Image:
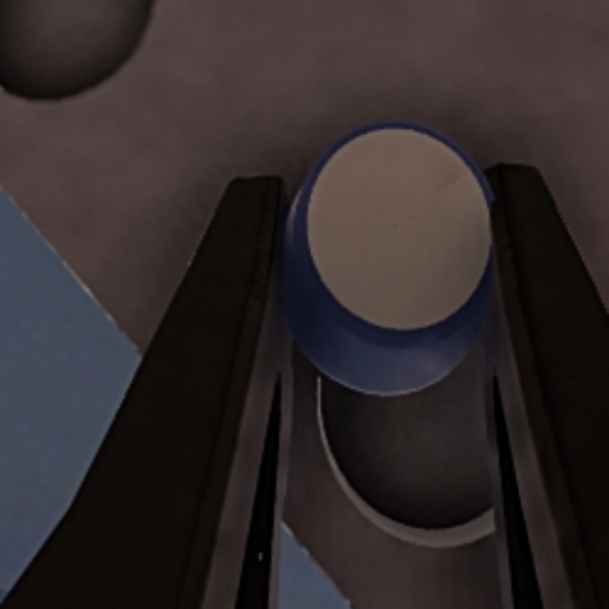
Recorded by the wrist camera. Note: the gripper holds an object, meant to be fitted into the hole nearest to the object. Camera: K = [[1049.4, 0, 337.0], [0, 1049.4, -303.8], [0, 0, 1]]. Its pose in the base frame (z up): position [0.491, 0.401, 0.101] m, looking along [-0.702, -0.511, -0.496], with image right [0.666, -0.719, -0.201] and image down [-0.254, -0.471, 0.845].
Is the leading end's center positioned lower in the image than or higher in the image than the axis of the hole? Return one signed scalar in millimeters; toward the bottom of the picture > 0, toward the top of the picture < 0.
-11.0

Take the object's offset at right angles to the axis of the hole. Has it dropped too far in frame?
No

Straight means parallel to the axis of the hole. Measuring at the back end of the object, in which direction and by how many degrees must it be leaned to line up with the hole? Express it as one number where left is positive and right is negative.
+3.5°

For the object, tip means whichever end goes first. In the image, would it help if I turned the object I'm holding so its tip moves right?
Yes

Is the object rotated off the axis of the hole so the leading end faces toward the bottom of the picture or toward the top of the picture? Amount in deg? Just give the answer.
Down, 10.1°

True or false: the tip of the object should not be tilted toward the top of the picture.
False

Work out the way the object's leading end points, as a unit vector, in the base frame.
[-0.73, -0.65, 0.18]

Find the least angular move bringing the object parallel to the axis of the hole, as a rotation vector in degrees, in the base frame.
[7, -8, 1]
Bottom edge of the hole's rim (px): (439, 547)
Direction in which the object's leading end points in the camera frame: [-0.05, 0.65, 0.76]
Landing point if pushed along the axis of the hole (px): (377, 274)
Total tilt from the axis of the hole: 10.7°
